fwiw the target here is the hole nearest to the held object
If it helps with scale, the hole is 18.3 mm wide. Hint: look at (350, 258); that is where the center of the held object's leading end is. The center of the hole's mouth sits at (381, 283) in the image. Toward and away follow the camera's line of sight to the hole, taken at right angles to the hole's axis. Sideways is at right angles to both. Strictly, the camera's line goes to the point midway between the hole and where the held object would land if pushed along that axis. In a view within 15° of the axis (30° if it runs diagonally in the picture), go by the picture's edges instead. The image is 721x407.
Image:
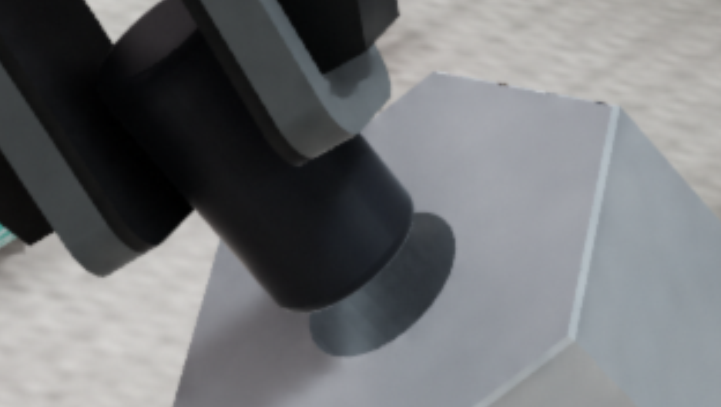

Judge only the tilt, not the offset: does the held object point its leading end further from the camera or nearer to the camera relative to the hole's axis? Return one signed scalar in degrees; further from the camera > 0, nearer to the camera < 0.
-9
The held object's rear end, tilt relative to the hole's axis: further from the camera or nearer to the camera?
further
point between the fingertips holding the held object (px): (205, 119)
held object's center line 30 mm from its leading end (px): (170, 43)
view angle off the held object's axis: 66 degrees
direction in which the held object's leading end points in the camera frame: [0.59, 0.69, 0.41]
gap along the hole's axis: 4.9 mm
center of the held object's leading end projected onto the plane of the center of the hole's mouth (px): (378, 286)
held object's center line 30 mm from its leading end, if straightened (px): (168, 73)
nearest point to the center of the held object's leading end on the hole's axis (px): (353, 255)
